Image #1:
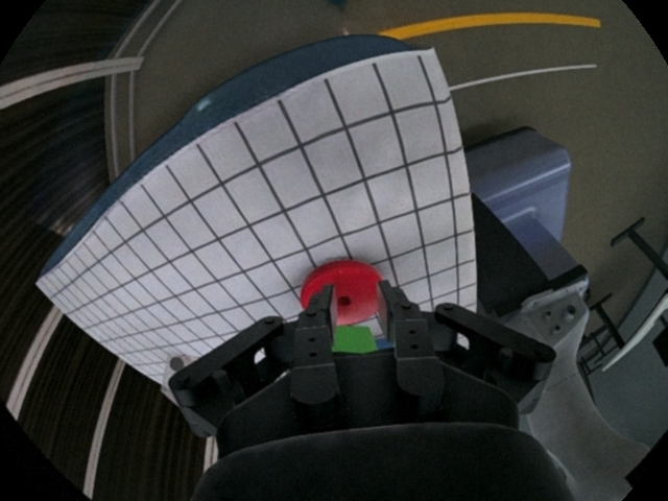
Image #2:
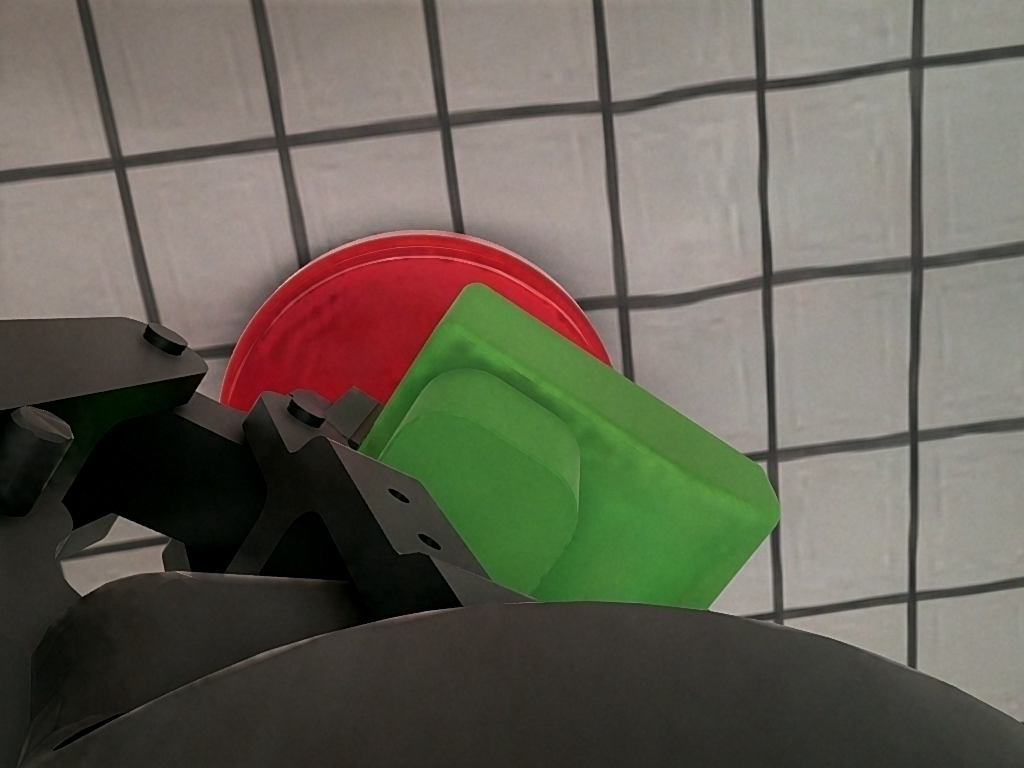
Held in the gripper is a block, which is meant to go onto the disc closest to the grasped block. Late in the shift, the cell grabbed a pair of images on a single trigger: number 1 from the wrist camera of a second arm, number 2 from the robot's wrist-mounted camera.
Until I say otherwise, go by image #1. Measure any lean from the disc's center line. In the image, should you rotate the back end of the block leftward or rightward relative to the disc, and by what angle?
Leftward, 8°

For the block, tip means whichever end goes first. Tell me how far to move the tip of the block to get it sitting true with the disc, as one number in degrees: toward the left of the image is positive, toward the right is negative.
-8°

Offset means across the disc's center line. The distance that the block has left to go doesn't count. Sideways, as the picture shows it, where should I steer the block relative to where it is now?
Further right

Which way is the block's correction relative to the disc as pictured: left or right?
Right

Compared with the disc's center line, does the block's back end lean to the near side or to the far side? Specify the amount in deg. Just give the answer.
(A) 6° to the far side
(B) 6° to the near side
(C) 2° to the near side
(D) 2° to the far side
C

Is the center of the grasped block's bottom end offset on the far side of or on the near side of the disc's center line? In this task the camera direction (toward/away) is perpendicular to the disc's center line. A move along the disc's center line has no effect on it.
Far side

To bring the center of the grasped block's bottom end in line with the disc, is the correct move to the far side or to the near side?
Near side

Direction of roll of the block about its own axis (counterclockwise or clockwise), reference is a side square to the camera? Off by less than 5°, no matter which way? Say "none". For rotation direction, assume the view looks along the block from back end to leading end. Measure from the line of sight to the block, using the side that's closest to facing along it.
Clockwise
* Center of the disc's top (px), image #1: [344, 301]
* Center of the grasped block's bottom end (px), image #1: [329, 344]
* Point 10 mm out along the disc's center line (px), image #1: [344, 308]
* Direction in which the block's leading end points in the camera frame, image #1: [-0.20, -0.59, 0.79]
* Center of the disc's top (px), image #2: [422, 442]
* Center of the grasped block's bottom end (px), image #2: [525, 511]
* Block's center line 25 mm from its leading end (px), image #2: [514, 573]
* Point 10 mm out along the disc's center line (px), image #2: [421, 457]
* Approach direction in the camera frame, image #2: [-0.06, -0.28, 0.96]
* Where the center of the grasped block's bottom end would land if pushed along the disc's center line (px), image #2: [508, 427]
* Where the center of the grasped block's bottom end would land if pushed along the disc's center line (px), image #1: [327, 307]
